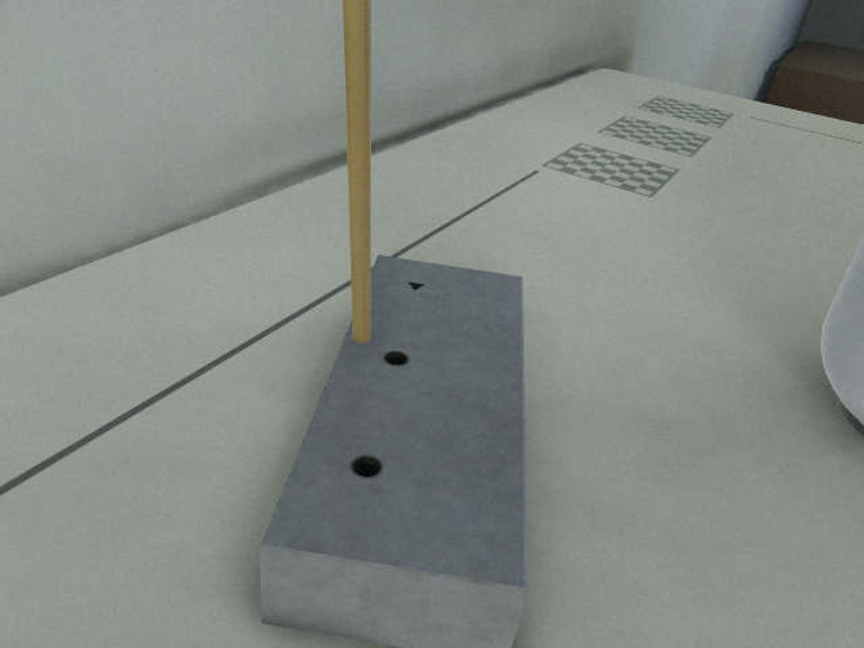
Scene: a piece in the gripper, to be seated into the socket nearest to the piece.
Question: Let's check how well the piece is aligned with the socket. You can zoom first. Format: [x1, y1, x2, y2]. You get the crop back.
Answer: [270, 270, 450, 450]
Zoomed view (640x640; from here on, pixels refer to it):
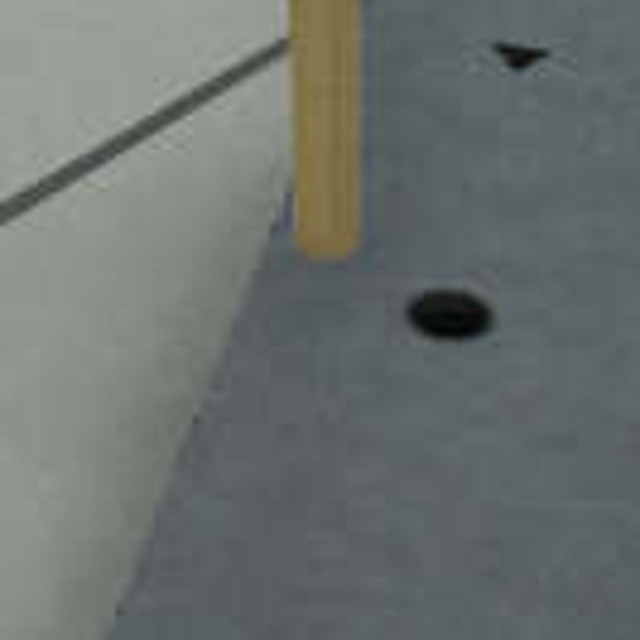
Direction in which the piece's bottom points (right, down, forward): [-0.05, 0.77, 0.64]
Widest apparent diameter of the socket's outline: 81 px
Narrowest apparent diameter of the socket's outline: 46 px
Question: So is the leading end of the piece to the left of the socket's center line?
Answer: Yes
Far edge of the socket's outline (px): [450, 292]
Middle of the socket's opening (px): [449, 315]
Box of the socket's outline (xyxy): [409, 292, 489, 338]
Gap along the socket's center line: 10.4 mm
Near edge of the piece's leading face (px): [325, 265]
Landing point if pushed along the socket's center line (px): [319, 352]
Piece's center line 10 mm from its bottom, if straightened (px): [335, 132]
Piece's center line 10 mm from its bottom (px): [326, 141]
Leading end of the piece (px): [327, 243]
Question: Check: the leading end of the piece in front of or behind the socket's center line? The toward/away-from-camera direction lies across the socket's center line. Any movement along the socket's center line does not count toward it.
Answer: In front
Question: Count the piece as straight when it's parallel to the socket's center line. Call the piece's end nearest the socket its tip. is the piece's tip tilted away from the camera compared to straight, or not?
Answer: yes
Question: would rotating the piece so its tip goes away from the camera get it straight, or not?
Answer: no
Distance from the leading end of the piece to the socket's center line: 12.1 mm
